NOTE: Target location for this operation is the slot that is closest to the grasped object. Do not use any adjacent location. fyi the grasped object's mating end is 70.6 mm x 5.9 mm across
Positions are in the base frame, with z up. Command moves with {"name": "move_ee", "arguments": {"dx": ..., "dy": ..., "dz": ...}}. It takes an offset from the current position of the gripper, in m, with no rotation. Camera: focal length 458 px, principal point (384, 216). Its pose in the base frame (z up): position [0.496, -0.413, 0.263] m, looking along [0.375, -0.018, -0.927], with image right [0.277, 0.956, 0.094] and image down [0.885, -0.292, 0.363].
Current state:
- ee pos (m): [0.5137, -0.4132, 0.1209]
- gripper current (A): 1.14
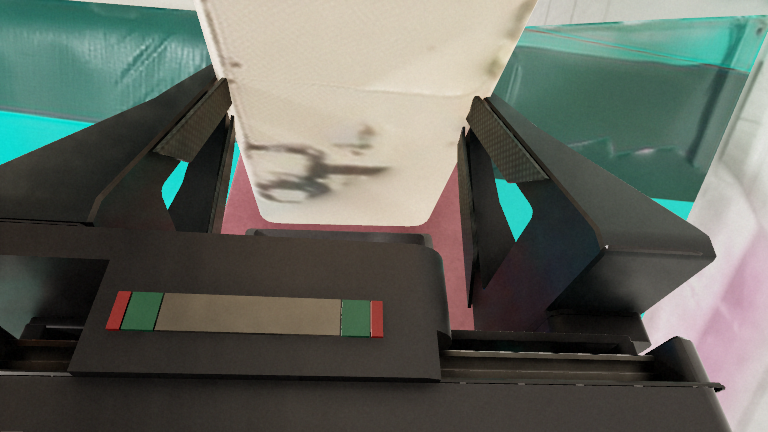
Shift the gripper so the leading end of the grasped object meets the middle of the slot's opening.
{"name": "move_ee", "arguments": {"dx": 0.0083, "dy": -0.0052, "dz": 0.0004}}
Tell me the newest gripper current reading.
1.14 A
